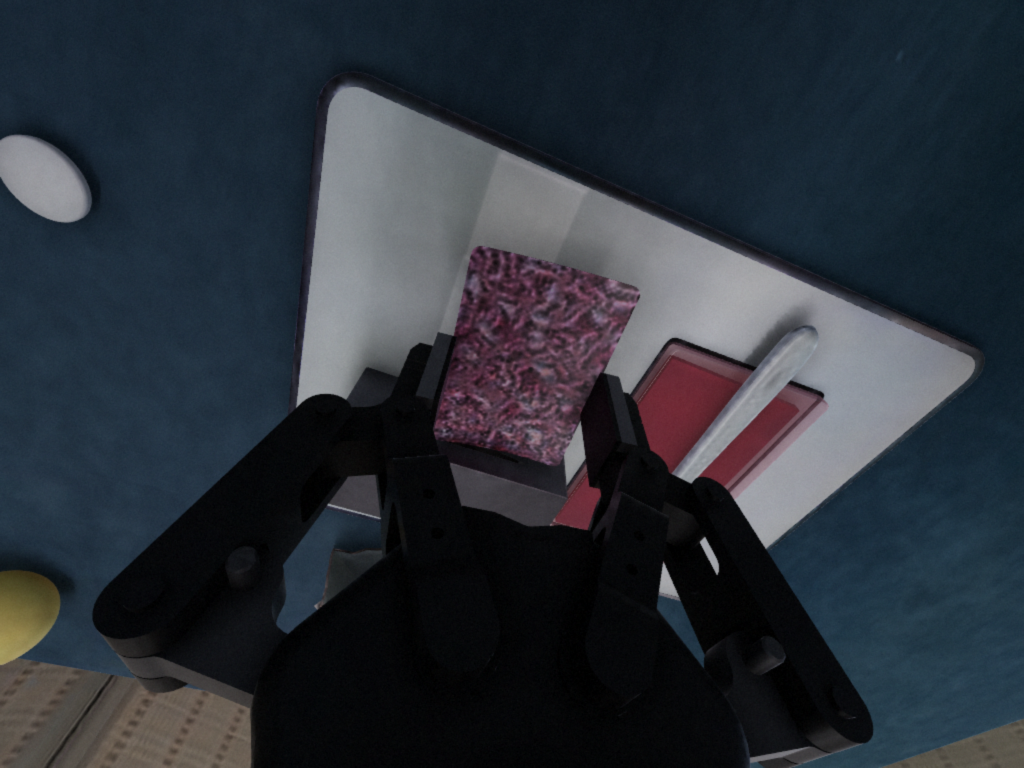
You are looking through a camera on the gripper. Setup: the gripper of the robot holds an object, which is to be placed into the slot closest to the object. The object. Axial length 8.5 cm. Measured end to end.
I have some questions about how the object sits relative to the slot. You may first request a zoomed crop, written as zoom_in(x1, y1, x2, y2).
zoom_in(330, 170, 680, 520)
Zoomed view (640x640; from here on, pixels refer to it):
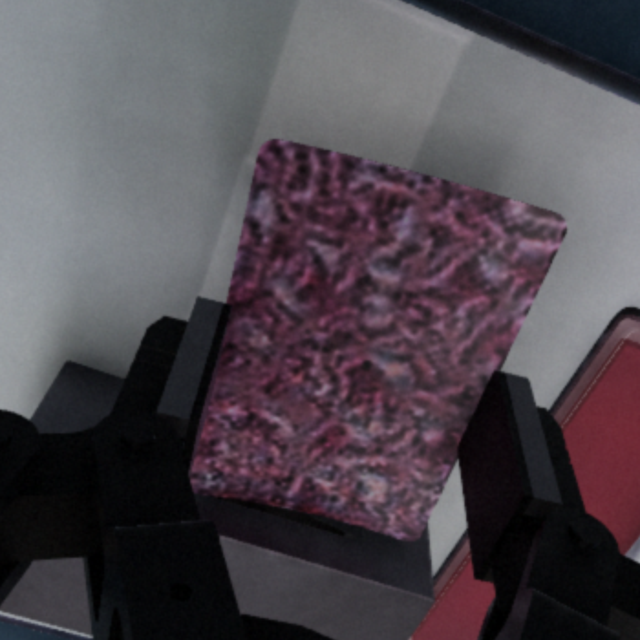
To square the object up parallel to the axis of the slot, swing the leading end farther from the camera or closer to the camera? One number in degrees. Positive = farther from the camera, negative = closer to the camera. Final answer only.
-3
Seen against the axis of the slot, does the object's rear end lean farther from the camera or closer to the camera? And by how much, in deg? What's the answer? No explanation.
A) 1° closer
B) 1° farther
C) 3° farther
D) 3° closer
D
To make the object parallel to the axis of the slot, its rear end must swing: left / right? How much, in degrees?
Right, 5°
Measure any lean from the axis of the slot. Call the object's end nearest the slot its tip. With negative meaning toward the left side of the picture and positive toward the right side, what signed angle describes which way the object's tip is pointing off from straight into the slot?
+5°
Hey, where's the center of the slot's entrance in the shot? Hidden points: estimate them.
(231, 495)
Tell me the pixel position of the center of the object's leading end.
(303, 515)
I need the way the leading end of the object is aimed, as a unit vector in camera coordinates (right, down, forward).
[-0.26, 0.77, 0.58]
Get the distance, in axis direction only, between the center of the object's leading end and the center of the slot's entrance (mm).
3.3 mm
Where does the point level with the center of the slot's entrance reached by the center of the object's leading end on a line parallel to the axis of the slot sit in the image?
(299, 525)
